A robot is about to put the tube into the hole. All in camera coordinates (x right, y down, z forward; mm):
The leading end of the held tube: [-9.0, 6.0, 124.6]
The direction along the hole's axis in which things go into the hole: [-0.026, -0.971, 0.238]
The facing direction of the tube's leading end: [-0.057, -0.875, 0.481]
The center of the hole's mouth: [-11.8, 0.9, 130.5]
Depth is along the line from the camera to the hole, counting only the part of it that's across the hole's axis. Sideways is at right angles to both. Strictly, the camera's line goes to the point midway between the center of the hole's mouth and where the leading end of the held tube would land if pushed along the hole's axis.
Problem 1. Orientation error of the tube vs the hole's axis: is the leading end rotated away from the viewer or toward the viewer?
Away
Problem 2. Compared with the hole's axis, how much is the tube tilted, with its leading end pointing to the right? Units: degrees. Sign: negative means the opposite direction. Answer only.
-1
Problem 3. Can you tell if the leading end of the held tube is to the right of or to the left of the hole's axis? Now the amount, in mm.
Right, 2.3 mm
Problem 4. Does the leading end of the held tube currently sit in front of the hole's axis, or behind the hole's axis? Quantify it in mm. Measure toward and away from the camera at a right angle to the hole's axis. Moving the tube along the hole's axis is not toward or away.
In front, 4.7 mm
